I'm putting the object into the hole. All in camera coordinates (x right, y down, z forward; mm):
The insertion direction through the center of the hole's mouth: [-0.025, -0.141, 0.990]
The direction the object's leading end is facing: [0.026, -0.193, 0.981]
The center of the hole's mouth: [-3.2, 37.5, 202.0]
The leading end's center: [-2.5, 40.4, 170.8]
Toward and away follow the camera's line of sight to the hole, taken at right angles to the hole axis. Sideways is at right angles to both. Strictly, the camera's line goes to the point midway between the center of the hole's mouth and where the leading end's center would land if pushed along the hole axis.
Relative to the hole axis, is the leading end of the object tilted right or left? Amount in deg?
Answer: 3.0° right
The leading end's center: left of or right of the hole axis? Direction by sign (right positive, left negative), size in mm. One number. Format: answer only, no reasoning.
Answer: -0.1
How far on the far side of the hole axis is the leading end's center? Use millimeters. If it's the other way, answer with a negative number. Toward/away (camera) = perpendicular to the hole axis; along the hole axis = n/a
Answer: -1.5
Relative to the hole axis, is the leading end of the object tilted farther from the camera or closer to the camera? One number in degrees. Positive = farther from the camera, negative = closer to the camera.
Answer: -3.0
